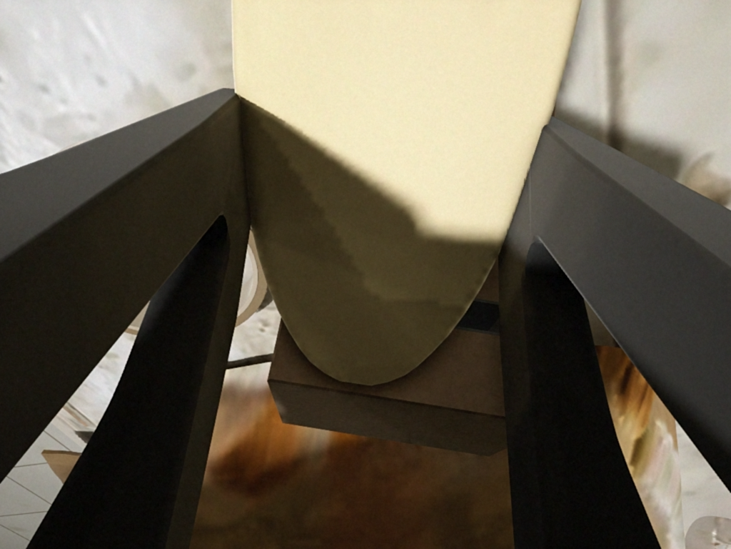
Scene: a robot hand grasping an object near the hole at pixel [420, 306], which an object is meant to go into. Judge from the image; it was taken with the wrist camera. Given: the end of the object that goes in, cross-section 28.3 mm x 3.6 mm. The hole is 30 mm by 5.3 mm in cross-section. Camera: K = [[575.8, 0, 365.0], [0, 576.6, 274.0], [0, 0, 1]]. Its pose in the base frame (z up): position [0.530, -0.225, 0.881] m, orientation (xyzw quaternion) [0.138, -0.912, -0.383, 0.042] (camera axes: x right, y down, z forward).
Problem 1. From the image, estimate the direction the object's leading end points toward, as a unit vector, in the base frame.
[-0.20, 0.98, 0.01]
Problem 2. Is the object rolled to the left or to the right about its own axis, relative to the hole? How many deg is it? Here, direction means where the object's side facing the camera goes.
0°
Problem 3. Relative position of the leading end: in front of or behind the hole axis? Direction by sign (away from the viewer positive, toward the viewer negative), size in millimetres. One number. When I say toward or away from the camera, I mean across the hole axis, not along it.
-16.7
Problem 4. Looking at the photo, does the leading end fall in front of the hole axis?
Yes
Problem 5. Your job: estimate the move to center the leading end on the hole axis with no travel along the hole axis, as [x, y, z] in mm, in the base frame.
[-9.6, -7.1, -13.4]
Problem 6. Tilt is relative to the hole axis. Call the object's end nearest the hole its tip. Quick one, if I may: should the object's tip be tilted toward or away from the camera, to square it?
Away
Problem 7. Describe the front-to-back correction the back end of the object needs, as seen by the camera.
Leaning toward the camera
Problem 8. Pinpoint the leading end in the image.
(356, 376)
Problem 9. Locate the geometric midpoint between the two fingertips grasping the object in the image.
(382, 148)
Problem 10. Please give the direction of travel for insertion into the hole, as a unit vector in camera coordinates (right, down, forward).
[-0.07, 0.41, 0.91]
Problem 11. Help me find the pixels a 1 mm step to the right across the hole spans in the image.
5.6
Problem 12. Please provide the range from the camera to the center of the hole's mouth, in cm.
10.4 cm
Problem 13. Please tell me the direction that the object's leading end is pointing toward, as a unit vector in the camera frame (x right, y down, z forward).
[-0.08, 0.71, 0.70]
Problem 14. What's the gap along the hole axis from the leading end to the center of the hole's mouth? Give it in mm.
2.7 mm
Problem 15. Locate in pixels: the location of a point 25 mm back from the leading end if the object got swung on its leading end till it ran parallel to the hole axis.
(367, 326)
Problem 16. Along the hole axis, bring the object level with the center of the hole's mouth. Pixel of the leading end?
(355, 380)
